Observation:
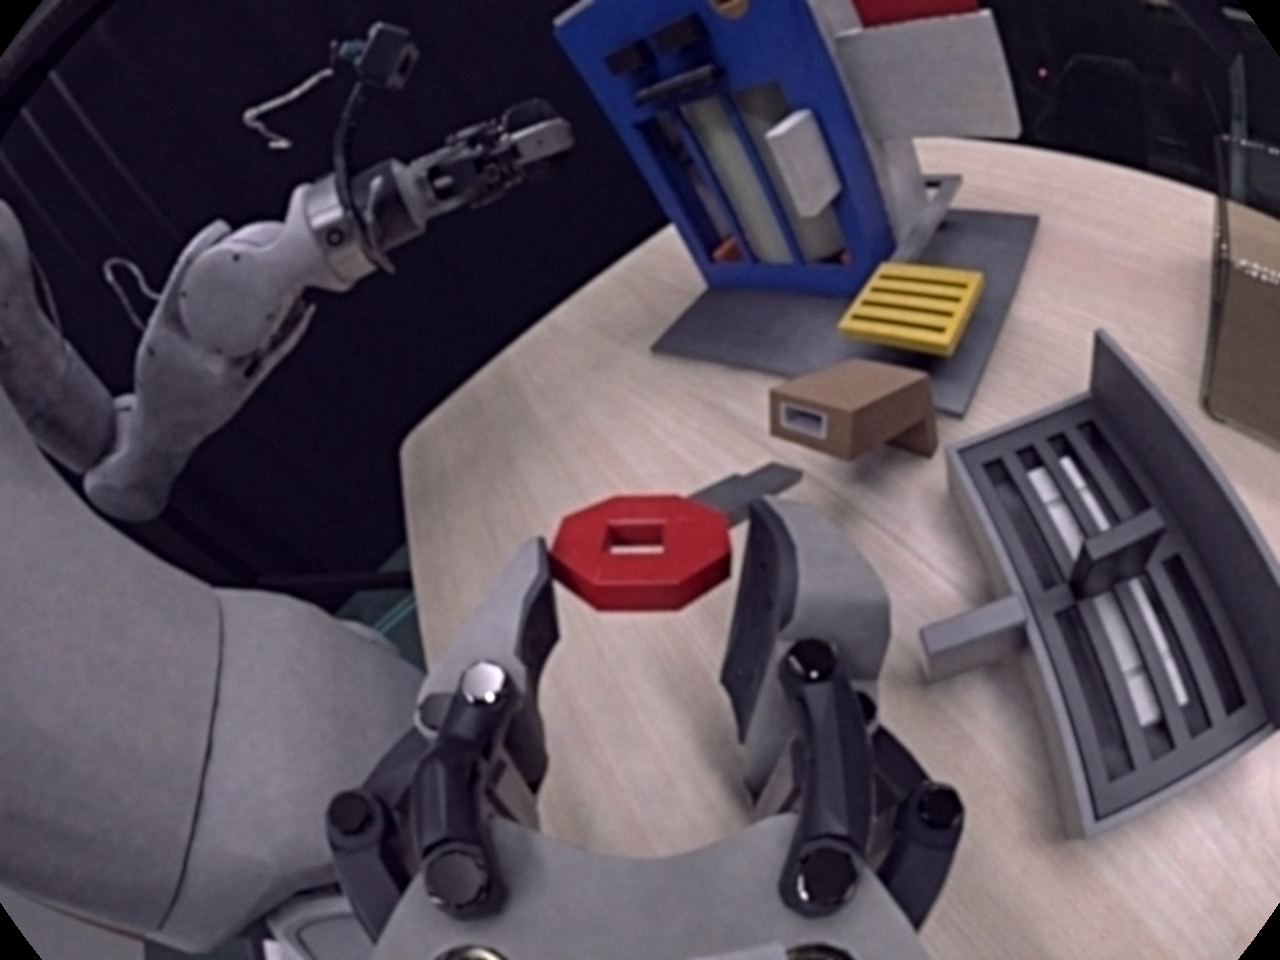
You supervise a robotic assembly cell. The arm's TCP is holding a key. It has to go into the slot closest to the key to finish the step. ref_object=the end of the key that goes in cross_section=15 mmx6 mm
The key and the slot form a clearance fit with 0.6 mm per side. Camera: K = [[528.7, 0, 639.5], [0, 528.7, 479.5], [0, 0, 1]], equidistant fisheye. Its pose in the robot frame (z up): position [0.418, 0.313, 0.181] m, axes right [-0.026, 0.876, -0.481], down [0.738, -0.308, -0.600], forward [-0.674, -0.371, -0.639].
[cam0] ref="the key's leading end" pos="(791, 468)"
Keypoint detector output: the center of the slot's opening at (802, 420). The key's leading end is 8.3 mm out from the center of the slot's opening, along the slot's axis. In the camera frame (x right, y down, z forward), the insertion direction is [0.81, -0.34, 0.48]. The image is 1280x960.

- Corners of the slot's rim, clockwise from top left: (783, 404), (822, 415), (822, 436), (784, 424)
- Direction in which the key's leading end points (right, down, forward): [0.74, -0.30, 0.59]
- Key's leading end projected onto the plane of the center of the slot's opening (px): (806, 460)
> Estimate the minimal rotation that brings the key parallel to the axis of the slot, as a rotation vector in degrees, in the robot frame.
[5, 1, -5]
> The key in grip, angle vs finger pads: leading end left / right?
Right
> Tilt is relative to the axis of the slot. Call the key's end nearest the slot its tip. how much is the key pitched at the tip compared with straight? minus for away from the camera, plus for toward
-8°
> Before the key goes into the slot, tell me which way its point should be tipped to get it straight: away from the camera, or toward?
Toward
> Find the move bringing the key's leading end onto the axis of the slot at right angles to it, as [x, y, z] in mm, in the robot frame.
[-6.3, 3.4, 12.0]
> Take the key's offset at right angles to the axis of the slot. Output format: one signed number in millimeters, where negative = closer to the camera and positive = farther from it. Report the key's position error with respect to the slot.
6.3
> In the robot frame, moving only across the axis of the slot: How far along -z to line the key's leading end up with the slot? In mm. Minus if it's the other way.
-12.0
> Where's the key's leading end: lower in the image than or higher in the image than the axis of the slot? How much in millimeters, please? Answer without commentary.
12.5 mm lower
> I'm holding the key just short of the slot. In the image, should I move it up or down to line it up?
up
